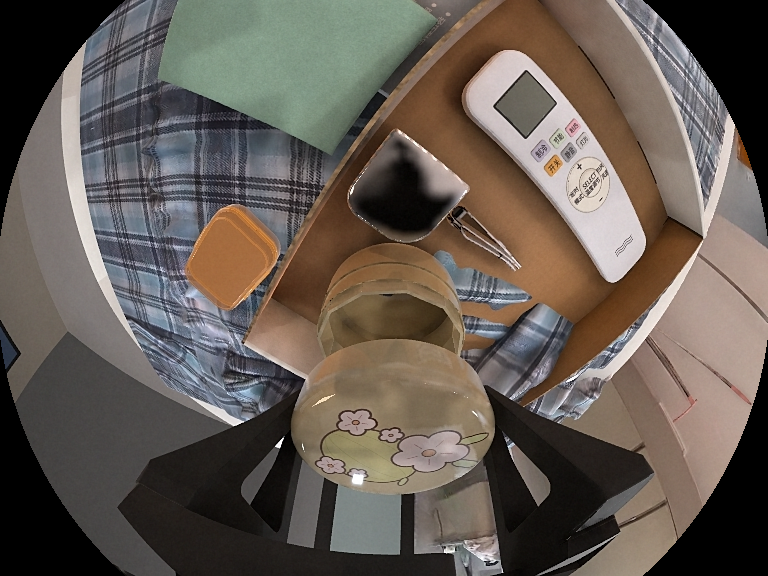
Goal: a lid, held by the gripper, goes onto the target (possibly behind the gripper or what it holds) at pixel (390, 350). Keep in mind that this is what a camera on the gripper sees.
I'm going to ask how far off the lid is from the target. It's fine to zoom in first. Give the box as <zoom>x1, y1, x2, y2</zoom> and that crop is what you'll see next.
<zoom>250, 260, 560, 570</zoom>
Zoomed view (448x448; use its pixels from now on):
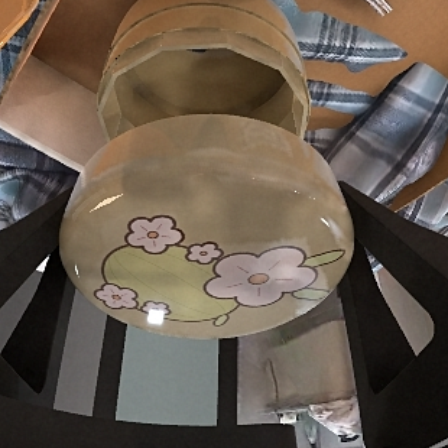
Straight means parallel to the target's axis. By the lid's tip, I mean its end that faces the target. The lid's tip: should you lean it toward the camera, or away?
toward
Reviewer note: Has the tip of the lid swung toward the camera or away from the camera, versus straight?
The tip has swung 14° away from the camera.
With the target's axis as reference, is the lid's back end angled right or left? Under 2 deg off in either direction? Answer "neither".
neither
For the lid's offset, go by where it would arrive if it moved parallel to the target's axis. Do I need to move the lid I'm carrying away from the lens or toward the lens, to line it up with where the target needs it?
I need to move it toward the lens.
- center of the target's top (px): (202, 131)
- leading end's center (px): (206, 227)
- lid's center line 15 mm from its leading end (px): (206, 269)
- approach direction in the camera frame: [0.04, -0.56, 0.83]
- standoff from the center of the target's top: 32.2 mm
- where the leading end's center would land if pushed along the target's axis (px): (208, 141)
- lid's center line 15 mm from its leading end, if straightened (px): (205, 276)
